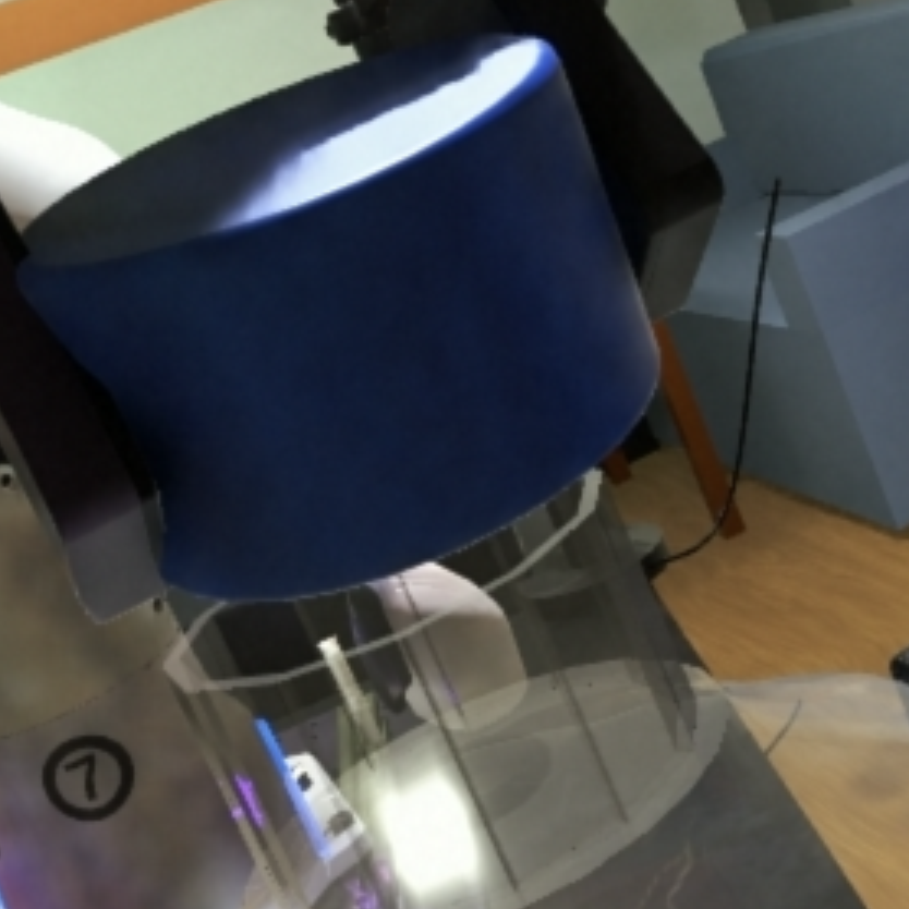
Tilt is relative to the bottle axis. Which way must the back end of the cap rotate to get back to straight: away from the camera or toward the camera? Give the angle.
Away from the camera, 10°

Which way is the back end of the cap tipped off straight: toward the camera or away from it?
The back end is tipped toward the camera.

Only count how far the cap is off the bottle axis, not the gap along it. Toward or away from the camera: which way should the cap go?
Toward the camera

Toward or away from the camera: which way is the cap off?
Away from the camera

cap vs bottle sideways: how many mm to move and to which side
5.1 mm, left

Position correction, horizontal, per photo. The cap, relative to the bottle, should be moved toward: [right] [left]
Left

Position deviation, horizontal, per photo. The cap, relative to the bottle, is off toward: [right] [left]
Right
